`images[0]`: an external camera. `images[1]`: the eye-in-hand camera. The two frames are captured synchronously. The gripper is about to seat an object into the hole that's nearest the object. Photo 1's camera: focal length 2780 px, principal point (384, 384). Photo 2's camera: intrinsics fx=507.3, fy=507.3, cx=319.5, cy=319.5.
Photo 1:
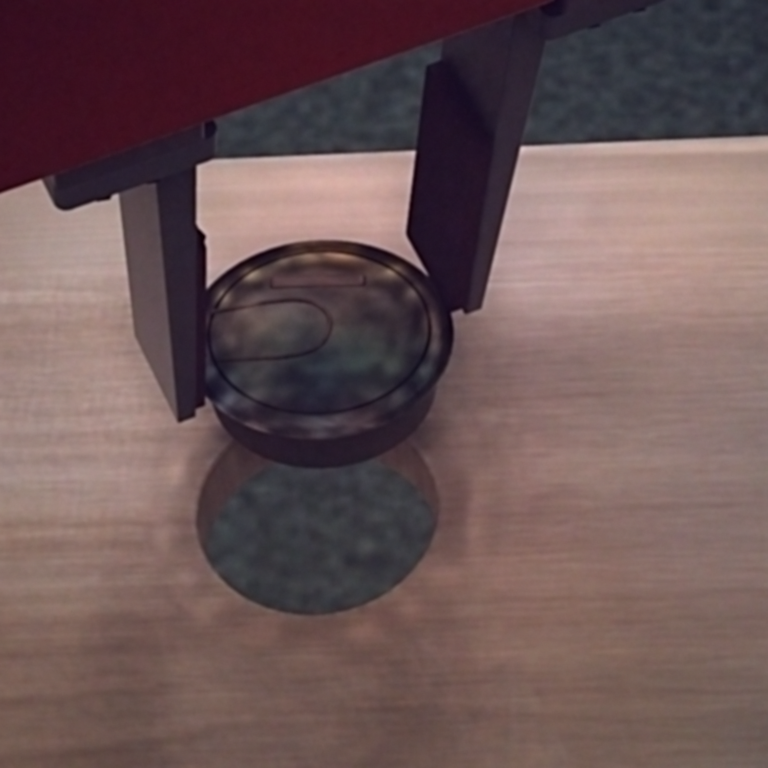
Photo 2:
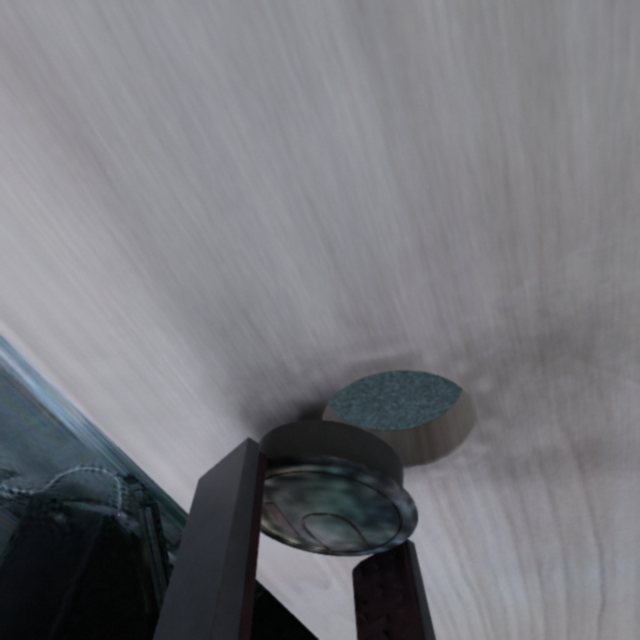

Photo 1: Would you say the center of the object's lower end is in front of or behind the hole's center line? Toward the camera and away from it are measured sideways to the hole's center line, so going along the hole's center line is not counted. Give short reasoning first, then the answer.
Photo 1: leading end at (323, 382), hole at (316, 508)
Photo 2: leading end at (328, 466), hole at (397, 425)
Let g be the gap along the axis, d the offset away from photo 1's camera, and s the offset to the right in photo 1
s ≈ 4.7 mm
In photo 1 it looks 22.9 mm out along the axis: 0.53 g + 0.85 d - 0.01 s = 22.9
In photo 2 it looks 9.4 mm out along the axis: 0.79 g + 0.2 d - 0.59 s = 9.4
Solving: g = 10.2 mm, d = 20.6 mm
Answer: behind
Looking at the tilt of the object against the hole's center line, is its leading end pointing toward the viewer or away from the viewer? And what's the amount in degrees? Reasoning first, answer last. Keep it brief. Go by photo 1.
Leading end at (323, 382)
10 mm back along its center line: (320, 346)
If it were straight, that would be at (319, 352)
The difference has a component of 5.7 px away from the viewer
At about 4.44 px/mm, that's 5.7 / 4.44 = 1.3 mm
Its back end leans asin(1.3 / 10) = 7° that way, so its leading end points toward the viewer
Answer: toward, 7°
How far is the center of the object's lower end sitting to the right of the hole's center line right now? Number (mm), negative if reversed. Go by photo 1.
+4.7
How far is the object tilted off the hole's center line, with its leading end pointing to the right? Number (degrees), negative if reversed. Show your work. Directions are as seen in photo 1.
Leading end at (323, 382)
10 mm back along its center line: (320, 346)
If it were straight, that would be at (319, 352)
The difference has a component of 2.3 px to the right
At about 5.45 px/mm, that's 2.3 / 5.45 = 0.4 mm
Its back end leans asin(0.4 / 10) = 2° that way, so its leading end points to the left
Answer: -2
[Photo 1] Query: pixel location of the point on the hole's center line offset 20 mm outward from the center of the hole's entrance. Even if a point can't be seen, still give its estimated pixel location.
(307, 449)
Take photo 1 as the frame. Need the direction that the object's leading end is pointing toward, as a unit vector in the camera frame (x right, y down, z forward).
[0.04, 0.67, 0.74]
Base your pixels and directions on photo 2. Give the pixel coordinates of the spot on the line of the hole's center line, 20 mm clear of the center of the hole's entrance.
(405, 485)
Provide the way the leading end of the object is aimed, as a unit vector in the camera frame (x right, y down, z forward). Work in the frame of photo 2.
[0.14, -0.65, 0.75]
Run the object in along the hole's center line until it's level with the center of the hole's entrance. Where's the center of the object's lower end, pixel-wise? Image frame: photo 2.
(328, 436)
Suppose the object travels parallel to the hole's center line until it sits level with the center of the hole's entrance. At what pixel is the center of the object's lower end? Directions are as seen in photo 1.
(328, 413)
